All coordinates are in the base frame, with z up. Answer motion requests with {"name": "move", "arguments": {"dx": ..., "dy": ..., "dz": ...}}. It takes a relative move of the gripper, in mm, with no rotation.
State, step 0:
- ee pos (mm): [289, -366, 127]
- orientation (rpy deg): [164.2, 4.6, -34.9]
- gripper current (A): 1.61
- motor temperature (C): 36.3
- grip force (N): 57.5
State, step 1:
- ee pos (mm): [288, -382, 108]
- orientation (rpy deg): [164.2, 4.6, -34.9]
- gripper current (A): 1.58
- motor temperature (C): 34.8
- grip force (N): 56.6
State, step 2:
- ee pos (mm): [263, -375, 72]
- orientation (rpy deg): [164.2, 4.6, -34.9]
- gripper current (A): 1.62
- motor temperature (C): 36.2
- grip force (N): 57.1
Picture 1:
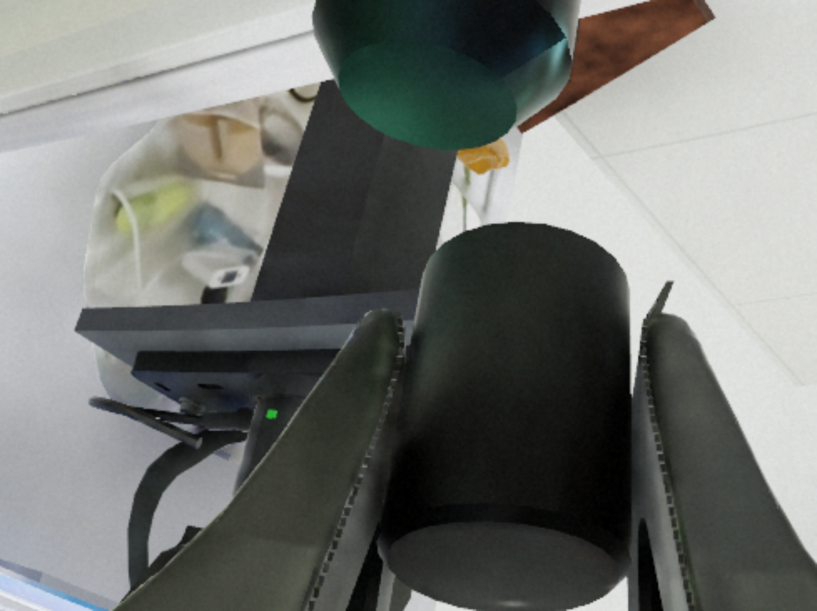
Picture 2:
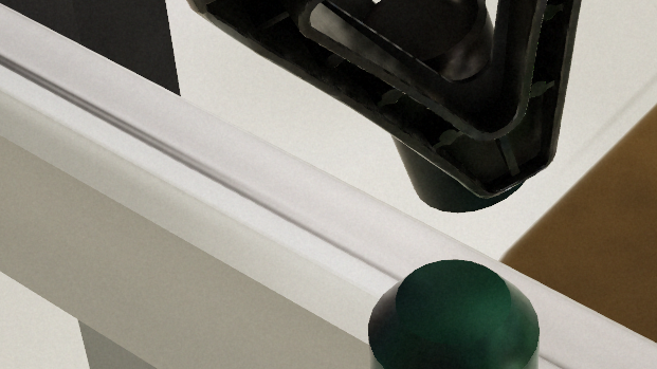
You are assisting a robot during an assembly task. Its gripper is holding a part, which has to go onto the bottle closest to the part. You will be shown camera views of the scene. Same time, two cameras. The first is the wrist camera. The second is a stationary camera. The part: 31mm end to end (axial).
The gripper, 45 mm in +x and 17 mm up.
{"name": "move", "arguments": {"dx": 45, "dy": 0, "dz": 17}}

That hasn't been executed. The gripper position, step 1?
[288, -382, 108]

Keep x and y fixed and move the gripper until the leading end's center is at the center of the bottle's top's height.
{"name": "move", "arguments": {"dx": 0, "dy": 0, "dz": -16}}
